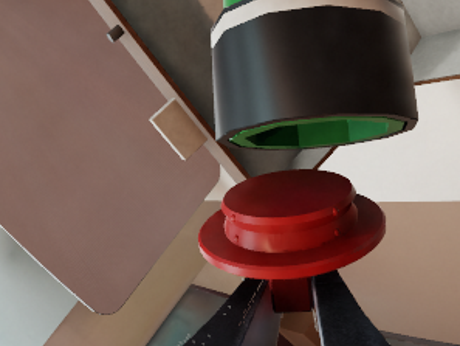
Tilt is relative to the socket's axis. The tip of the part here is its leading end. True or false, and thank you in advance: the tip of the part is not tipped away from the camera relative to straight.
True
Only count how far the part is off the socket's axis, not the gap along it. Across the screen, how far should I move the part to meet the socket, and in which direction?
10.6 mm to the right
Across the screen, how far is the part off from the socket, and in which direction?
10.6 mm to the left
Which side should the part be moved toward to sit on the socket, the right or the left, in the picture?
right
